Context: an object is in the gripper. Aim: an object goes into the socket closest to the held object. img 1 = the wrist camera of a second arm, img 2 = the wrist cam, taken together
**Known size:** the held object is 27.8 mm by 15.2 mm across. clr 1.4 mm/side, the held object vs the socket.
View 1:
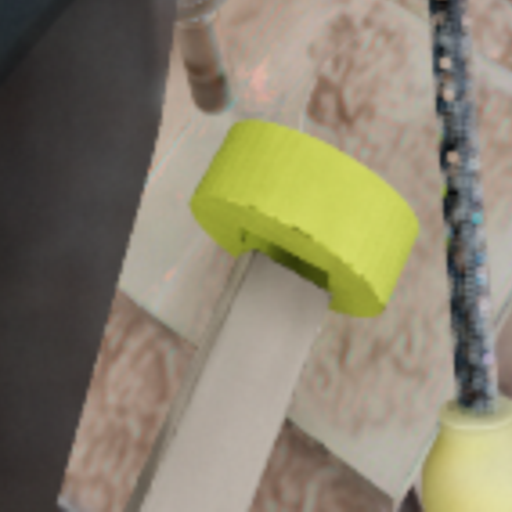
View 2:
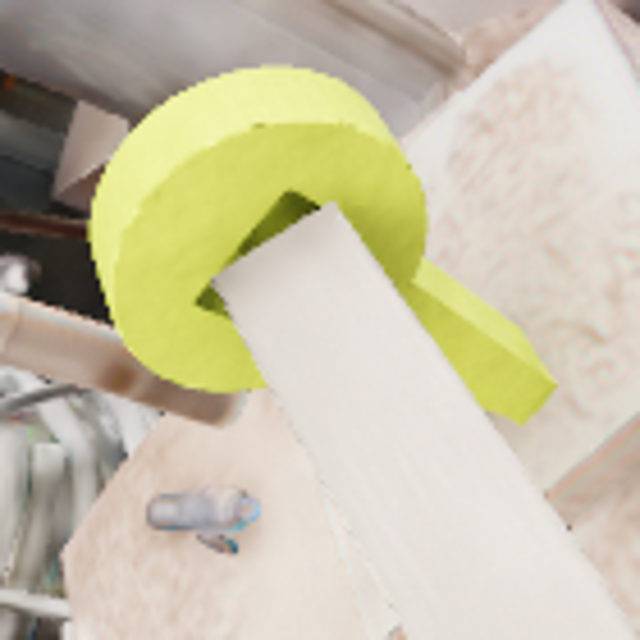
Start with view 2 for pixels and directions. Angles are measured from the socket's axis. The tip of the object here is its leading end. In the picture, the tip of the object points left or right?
left
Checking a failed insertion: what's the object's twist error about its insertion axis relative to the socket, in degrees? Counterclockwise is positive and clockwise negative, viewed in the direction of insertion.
-24°
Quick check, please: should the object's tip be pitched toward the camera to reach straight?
Yes
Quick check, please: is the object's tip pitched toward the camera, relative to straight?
No
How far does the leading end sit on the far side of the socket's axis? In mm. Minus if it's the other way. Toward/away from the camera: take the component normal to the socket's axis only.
-0.7
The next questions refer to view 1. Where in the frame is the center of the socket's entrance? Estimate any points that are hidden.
(284, 258)
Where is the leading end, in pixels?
(285, 274)
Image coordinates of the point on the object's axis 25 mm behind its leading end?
(249, 359)
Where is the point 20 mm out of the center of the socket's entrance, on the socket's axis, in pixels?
(251, 322)
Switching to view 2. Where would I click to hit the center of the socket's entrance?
(271, 262)
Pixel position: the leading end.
(286, 263)
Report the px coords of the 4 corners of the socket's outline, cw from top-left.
(288, 187), (353, 223), (257, 333), (191, 303)
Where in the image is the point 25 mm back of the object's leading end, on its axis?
(322, 321)
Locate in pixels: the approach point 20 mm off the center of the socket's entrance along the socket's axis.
(296, 314)
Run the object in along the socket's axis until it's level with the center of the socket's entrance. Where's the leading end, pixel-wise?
(282, 254)
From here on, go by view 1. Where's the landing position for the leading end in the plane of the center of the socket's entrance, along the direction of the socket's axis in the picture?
(291, 262)
